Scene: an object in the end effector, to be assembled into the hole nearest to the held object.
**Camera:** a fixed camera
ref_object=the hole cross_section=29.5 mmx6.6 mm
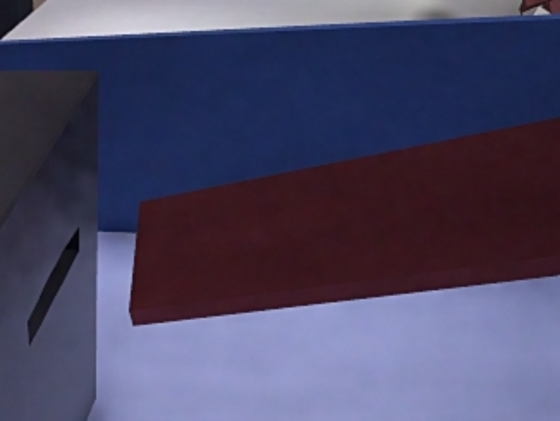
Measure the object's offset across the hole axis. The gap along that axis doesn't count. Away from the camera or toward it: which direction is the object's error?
Away from the camera.

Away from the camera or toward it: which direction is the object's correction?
Toward the camera.

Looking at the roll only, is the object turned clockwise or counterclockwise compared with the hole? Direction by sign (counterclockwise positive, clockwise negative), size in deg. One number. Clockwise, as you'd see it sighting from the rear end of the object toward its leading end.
10.0

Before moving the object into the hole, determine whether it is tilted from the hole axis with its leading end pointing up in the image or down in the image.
Down
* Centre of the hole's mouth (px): (55, 281)
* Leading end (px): (136, 261)
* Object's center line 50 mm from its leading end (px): (483, 203)
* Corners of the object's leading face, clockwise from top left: (139, 201), (143, 217), (133, 326), (128, 310)
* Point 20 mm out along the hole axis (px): (167, 295)

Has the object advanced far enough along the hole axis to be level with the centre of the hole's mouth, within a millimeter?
No
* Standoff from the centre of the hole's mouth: 13 mm
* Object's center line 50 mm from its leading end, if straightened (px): (469, 295)
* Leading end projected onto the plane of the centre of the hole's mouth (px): (66, 254)
